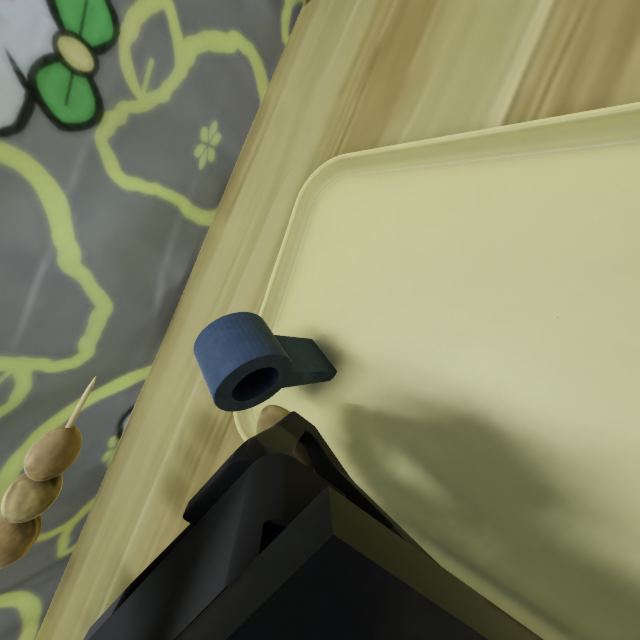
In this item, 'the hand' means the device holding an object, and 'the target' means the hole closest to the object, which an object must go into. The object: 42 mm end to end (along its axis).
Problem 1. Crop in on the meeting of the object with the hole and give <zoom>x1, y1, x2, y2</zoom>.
<zoom>210, 340, 310, 440</zoom>
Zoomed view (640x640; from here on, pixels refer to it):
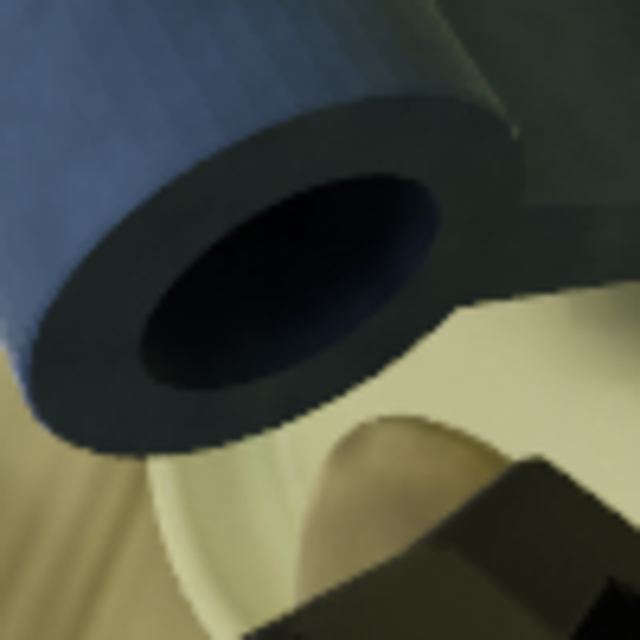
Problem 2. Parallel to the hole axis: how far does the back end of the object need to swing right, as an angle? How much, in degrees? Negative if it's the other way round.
2
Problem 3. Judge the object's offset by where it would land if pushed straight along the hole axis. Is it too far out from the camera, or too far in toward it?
Too far out from the camera, 4.4 mm.
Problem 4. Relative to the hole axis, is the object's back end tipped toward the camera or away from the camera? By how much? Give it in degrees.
4° away
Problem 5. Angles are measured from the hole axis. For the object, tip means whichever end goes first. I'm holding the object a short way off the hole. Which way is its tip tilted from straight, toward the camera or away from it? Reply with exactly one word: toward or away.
toward
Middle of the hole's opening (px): (294, 283)
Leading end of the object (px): (359, 429)
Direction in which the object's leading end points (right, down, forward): [-0.51, -0.69, 0.51]
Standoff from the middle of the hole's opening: 11.3 mm
